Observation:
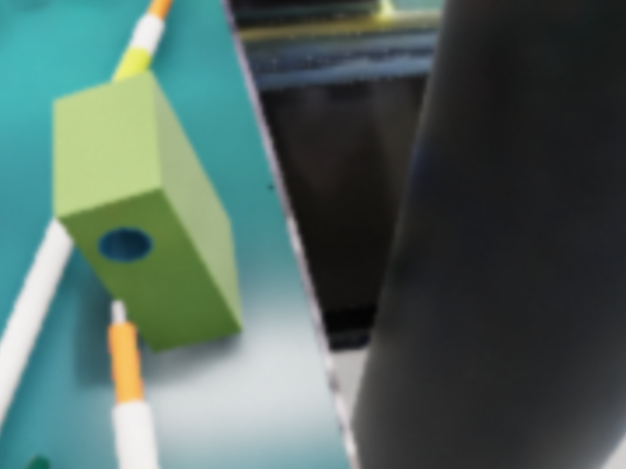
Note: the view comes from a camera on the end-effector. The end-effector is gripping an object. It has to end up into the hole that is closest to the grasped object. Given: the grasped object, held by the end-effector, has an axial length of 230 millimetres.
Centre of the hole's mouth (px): (125, 245)
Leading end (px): (117, 304)
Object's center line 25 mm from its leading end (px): (131, 408)
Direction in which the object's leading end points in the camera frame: [-0.10, -0.87, 0.48]
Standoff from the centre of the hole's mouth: 11.4 mm
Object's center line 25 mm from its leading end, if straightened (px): (122, 409)
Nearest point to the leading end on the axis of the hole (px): (127, 289)
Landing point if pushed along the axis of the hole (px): (115, 260)

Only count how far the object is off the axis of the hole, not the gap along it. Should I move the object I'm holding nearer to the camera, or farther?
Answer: I should move it nearer.

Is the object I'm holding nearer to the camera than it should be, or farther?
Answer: It's farther than it should be.
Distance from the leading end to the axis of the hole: 5.5 mm
